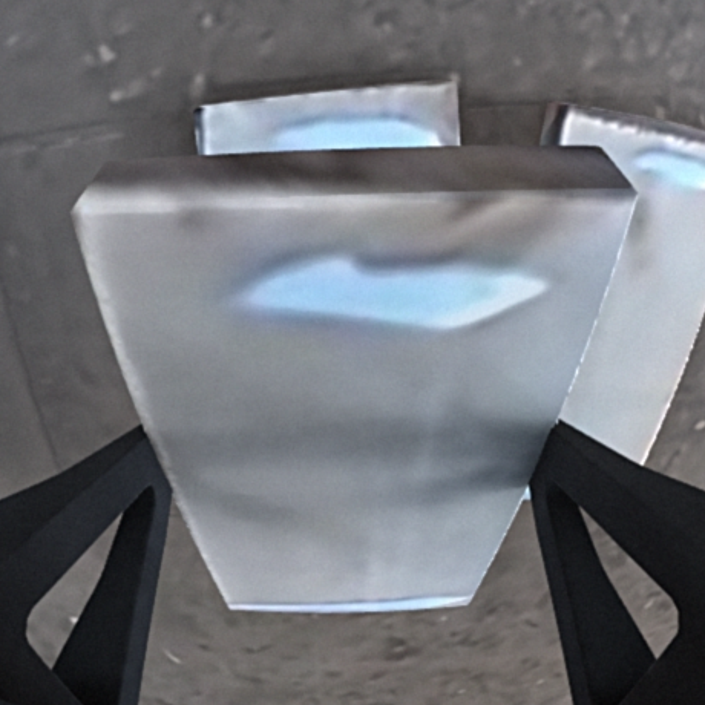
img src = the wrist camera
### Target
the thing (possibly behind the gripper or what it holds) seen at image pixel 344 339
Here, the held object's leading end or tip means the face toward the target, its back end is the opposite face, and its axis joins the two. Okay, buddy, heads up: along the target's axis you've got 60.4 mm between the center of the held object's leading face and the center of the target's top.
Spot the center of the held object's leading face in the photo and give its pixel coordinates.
[347, 452]
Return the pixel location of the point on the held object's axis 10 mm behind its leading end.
[347, 489]
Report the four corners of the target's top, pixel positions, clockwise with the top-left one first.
[185, 106], [458, 81], [464, 499], [263, 515]
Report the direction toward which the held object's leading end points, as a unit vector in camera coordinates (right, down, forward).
[-0.02, -0.56, 0.83]
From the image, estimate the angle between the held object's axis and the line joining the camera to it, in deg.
56
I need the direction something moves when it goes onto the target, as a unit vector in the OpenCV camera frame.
[-0.03, -0.30, 0.95]
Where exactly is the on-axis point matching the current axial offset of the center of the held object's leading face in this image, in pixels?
[346, 460]
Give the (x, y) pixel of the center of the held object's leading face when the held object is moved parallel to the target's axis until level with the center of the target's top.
[344, 332]
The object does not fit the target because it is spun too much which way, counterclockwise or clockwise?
clockwise
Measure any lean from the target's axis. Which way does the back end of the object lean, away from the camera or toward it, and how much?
Away from the camera, 17 degrees.
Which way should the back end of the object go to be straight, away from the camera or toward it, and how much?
Toward the camera, 17 degrees.
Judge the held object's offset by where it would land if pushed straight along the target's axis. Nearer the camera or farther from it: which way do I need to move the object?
Farther from it.
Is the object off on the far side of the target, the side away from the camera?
No
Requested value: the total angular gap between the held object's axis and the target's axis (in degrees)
17
